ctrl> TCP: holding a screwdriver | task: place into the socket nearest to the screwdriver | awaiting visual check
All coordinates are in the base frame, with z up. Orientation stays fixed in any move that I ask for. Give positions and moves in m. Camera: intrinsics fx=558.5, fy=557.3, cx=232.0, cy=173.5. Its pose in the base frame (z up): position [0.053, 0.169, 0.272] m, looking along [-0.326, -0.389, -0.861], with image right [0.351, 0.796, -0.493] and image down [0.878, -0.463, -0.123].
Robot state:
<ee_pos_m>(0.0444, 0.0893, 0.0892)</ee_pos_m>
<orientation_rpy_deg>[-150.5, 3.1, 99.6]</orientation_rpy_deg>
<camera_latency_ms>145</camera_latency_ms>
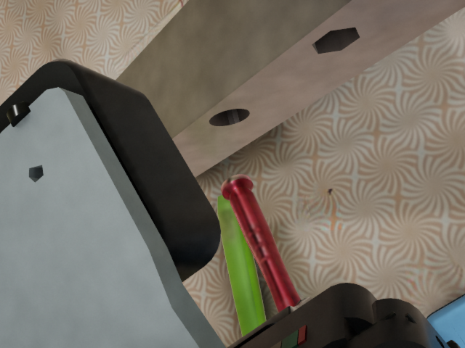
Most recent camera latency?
145 ms
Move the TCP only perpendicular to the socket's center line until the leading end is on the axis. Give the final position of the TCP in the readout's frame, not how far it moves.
(0.0449, 0.0923, 0.0859)
